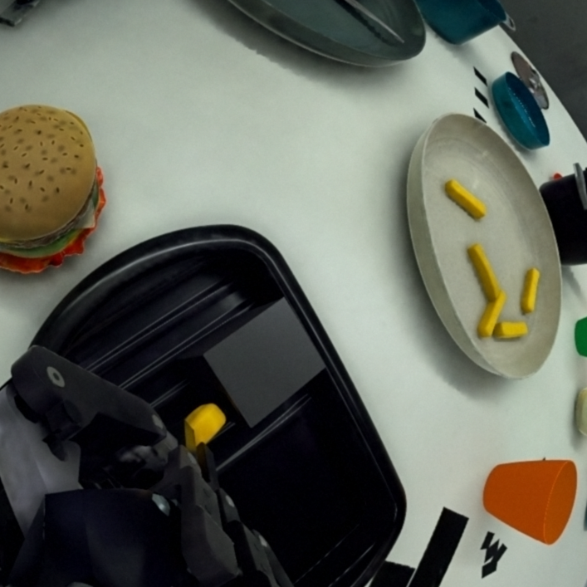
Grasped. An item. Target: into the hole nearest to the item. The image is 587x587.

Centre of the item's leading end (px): [216, 410]
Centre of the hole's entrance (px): [226, 403]
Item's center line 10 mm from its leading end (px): [202, 425]
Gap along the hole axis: 5 mm
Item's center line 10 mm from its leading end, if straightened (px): [199, 423]
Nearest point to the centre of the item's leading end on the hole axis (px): [217, 410]
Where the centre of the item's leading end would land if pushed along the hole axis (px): [226, 403]
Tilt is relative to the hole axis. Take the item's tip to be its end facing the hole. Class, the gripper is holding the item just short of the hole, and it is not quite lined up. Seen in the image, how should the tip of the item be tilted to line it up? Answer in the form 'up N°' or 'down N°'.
down 9°
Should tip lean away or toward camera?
toward
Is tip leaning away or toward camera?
away
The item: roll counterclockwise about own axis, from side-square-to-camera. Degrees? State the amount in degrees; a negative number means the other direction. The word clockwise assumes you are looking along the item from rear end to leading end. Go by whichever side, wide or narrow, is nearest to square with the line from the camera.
-18
